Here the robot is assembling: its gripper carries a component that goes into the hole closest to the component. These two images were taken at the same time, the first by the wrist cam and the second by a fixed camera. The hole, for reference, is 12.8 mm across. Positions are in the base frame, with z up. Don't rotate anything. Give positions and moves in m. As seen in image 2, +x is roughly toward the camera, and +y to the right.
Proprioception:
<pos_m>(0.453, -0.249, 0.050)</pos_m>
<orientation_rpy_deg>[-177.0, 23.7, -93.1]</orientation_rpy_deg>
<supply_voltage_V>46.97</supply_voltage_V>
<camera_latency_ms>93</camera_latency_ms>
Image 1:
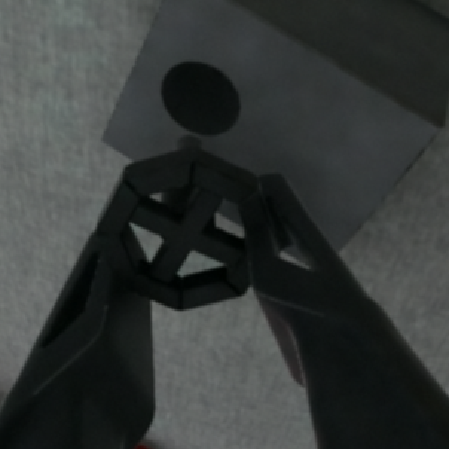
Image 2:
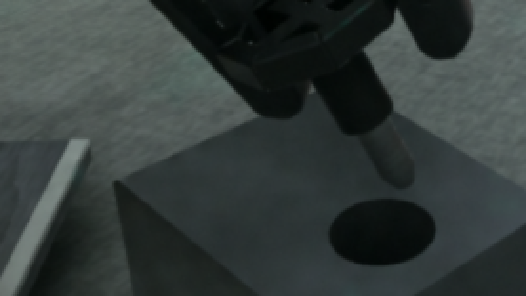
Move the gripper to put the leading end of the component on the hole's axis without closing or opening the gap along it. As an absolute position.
(0.458, -0.252, 0.050)

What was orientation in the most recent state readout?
[-177.0, 23.7, -93.1]
